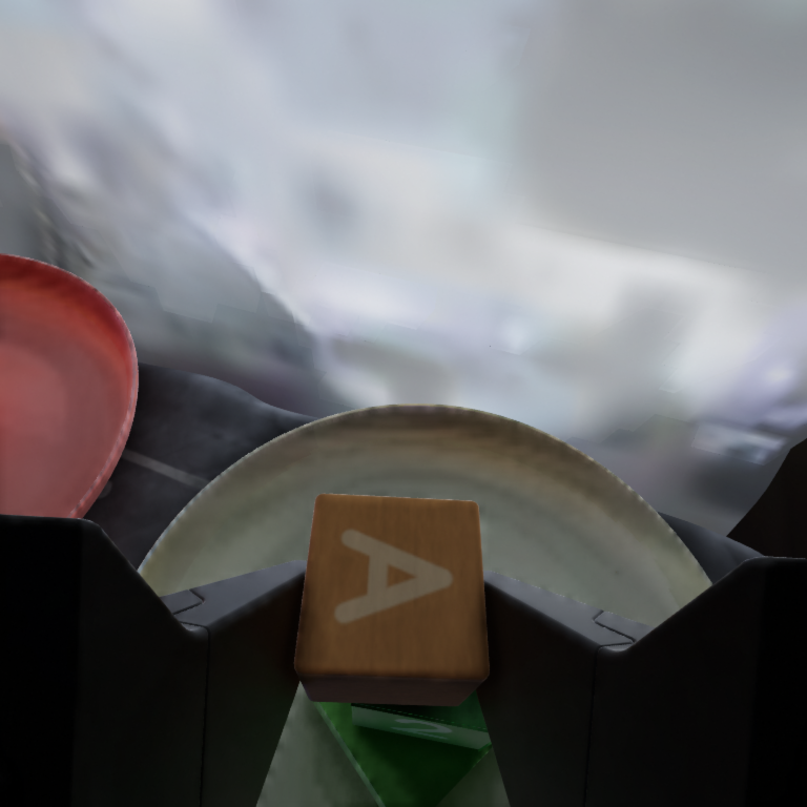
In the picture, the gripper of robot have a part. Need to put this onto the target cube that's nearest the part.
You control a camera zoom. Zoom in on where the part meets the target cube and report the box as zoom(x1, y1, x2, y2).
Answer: zoom(190, 387, 610, 807)
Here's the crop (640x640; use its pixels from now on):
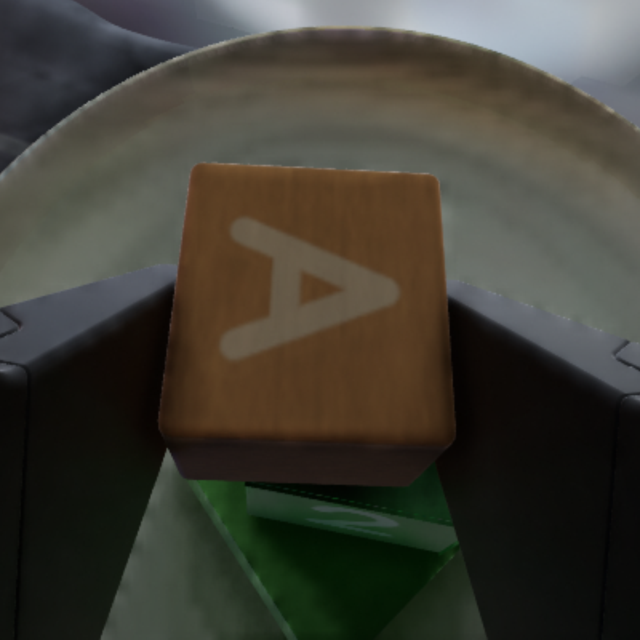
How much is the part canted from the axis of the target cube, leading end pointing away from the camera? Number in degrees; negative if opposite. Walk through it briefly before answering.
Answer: If it were straight, the part would be seen about 16° from end-on
It's seen about 15° from end-on
Its top leans 16 - 15 = 1° nearer to the camera, so its leading end points further from the camera
Answer: +1
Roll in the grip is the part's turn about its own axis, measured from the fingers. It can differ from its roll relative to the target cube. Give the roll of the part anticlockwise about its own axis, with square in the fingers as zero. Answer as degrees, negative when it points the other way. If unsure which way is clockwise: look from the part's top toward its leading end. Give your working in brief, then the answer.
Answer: Across its leading end, its midline runs from (191, 357) to (409, 366)
Square in the fingers, that would run from (191, 356) to (409, 367)
So it's rolled about 1° anticlockwise
Answer: +1
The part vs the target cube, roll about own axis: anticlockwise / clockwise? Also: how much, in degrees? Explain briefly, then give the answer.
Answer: Across its leading end, its midline runs from (191, 357) to (409, 366)
Matched to the target cube, that would run from (194, 341) to (408, 382)
So it's rolled about 8° anticlockwise
Answer: 8° anticlockwise
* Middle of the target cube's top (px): (377, 383)
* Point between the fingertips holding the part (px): (290, 318)
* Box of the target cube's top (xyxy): [242, 257, 493, 534]
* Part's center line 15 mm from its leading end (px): (306, 328)
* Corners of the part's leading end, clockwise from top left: (203, 251), (405, 260), (413, 489), (177, 481)
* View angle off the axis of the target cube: 16°
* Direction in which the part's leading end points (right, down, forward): [-0.07, 0.59, 0.81]
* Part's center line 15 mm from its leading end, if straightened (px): (305, 325)
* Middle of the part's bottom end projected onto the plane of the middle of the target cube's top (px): (299, 372)
